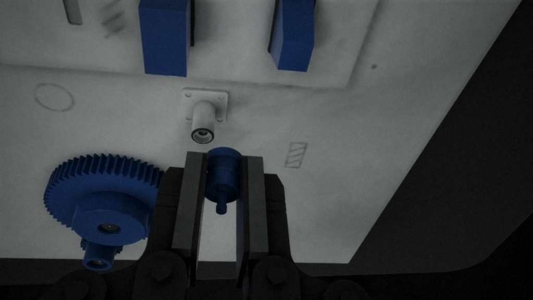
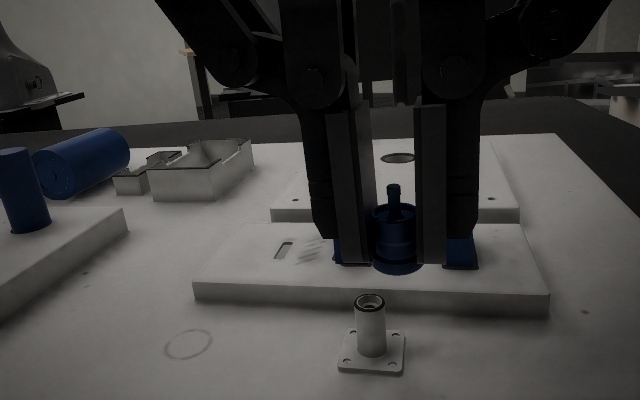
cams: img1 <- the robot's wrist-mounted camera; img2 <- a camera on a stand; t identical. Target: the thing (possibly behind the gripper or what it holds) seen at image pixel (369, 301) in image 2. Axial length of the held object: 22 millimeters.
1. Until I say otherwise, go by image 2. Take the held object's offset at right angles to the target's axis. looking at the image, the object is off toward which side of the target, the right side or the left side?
the right side
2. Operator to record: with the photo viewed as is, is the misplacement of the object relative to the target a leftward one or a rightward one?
Rightward
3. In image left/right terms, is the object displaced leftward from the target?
No
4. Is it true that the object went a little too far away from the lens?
Yes
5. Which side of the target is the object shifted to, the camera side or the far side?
The far side, 0.8 mm.
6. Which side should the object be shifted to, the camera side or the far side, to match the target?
The camera side, 0.8 mm.
